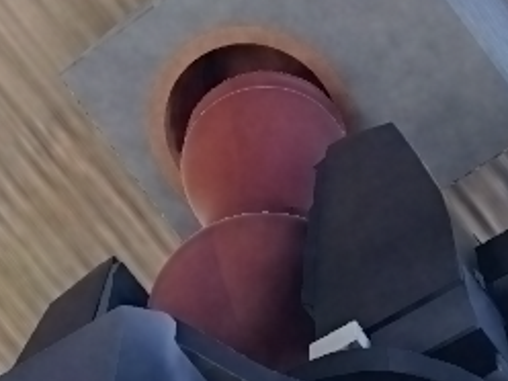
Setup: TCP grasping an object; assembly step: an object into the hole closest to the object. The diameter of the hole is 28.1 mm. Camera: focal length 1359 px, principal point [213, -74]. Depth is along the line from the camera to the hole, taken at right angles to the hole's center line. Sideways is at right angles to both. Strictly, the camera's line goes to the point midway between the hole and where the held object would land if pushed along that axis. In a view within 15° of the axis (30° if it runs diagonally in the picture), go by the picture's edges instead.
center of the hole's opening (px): [250, 129]
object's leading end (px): [265, 141]
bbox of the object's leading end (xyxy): [185, 68, 346, 212]
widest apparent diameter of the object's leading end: 161 px
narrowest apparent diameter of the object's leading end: 143 px
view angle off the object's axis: 28.3 degrees
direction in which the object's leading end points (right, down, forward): [0.03, -0.33, 0.94]
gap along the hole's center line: 4.4 mm
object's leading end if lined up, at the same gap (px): [244, 139]
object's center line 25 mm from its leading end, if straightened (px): [230, 202]
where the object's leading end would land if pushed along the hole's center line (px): [271, 132]
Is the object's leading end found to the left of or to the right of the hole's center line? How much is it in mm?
right, 3.0 mm
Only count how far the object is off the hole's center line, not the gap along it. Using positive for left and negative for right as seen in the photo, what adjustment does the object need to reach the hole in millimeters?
+3.0 mm
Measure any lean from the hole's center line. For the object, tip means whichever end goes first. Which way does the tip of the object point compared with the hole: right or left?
Left
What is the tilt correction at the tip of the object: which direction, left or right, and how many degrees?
Right, 14.2°
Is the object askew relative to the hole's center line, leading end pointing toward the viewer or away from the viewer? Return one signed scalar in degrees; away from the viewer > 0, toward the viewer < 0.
-2.1
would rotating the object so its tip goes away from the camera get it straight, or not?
yes
